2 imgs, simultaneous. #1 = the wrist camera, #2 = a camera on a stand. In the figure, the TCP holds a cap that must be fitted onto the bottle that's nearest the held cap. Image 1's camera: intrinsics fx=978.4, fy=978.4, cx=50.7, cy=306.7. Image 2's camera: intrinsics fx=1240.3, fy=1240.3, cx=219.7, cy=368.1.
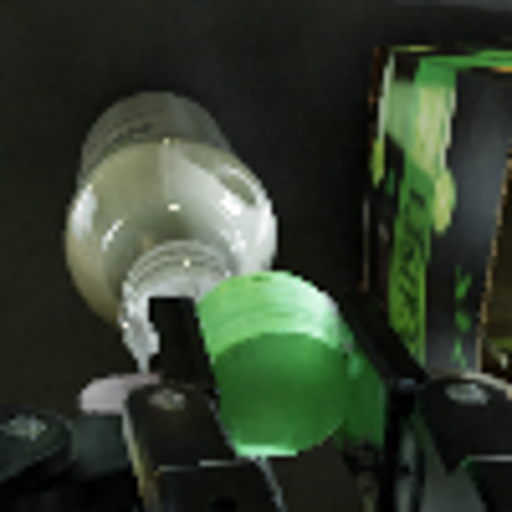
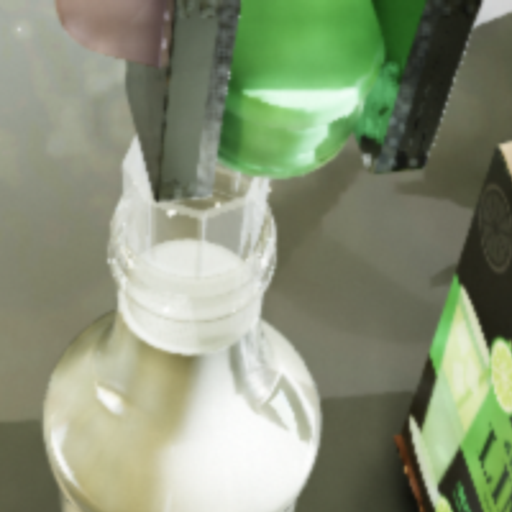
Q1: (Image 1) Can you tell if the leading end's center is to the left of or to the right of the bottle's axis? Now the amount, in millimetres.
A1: Right, 12 mm
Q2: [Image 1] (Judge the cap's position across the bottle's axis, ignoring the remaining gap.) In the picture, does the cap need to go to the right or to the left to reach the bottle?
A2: It needs to go to the left.
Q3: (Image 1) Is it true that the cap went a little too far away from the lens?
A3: No
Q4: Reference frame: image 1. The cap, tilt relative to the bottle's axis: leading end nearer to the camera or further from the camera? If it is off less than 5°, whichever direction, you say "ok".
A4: Nearer
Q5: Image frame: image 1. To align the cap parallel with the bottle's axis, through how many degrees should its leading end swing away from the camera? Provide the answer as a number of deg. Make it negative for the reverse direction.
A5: 13
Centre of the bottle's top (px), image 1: (191, 352)
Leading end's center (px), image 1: (256, 334)
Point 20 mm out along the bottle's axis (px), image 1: (201, 401)
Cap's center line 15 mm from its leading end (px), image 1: (272, 388)
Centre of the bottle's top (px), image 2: (197, 161)
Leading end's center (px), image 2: (265, 99)
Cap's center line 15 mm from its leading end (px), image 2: (286, 33)
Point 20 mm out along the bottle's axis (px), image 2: (204, 50)
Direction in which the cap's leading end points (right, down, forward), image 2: [-0.14, 0.35, 0.93]
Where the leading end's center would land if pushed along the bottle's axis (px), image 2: (262, 123)
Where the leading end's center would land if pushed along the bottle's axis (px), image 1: (252, 323)
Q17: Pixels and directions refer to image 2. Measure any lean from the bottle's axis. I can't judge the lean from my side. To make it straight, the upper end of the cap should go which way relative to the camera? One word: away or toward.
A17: away
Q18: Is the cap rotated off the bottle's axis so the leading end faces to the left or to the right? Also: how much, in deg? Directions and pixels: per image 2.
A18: Left, 6°
